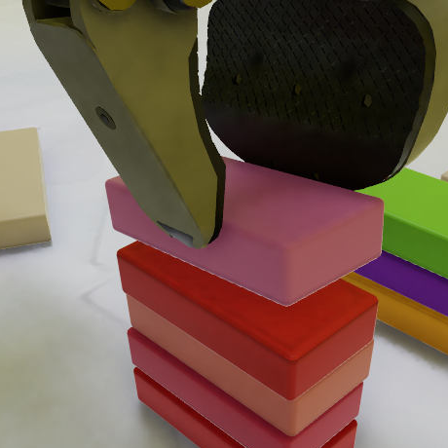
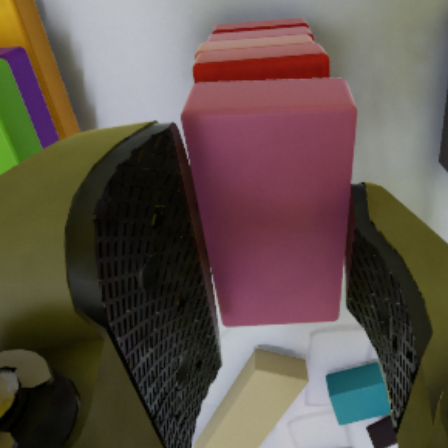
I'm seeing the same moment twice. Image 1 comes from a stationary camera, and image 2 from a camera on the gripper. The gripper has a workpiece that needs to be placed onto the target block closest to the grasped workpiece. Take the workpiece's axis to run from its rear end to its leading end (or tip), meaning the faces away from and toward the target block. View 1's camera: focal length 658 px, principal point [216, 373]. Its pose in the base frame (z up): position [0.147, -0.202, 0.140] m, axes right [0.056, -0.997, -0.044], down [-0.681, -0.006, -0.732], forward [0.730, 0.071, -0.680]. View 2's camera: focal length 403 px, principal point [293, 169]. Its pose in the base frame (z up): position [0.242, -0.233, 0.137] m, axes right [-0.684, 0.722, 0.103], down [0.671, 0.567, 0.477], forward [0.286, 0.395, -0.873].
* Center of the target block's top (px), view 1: [239, 271]
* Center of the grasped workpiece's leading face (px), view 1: [236, 242]
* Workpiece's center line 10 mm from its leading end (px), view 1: [233, 200]
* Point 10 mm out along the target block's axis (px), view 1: [238, 234]
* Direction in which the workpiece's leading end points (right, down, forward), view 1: [0.09, 0.81, 0.58]
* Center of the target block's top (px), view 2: [272, 181]
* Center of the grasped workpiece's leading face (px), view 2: [275, 200]
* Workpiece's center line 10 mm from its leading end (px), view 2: [276, 231]
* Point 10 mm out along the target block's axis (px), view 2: [275, 204]
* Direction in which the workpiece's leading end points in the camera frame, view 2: [-0.05, -0.59, 0.81]
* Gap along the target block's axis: 8 mm
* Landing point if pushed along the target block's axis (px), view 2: [273, 183]
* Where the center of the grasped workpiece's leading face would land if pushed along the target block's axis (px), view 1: [237, 271]
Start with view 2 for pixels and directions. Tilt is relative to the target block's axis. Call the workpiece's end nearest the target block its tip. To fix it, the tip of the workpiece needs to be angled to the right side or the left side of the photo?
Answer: It needs to be angled to the left side.
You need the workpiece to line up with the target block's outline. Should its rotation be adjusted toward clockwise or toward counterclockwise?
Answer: It should be adjusted toward counterclockwise.
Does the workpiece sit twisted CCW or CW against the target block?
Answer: It sits twisted 2° CW.
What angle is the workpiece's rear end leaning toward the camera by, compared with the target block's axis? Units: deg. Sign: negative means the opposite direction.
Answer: -7
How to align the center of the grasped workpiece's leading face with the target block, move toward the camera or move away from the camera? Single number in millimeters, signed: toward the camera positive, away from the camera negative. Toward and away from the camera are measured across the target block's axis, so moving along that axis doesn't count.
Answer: 1
